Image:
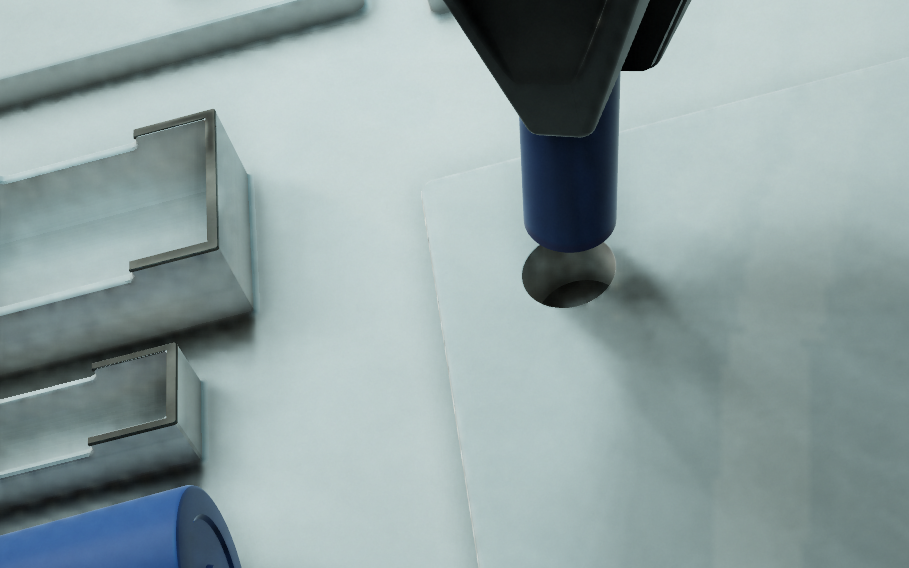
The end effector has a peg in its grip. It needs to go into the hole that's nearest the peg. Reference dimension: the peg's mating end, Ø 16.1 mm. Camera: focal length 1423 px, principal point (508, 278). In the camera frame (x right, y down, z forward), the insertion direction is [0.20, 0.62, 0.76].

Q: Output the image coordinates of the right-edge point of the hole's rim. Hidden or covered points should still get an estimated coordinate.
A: (614, 257)
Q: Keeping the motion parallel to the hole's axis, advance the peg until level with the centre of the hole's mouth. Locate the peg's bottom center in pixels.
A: (580, 260)
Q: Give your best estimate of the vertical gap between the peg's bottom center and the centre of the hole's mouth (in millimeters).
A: 11.1
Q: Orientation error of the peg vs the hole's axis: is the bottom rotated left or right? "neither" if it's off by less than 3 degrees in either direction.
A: left
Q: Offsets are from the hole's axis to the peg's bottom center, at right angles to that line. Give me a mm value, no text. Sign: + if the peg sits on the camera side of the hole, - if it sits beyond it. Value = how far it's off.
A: -1.4
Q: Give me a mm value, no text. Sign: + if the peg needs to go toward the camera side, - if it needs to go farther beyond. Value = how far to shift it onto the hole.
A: 1.4
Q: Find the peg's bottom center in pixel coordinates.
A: (570, 219)
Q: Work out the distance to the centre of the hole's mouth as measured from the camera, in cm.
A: 25.4 cm
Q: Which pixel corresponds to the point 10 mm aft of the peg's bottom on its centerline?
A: (569, 179)
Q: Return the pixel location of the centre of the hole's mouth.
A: (568, 269)
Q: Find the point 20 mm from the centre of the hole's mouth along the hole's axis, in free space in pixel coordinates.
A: (548, 195)
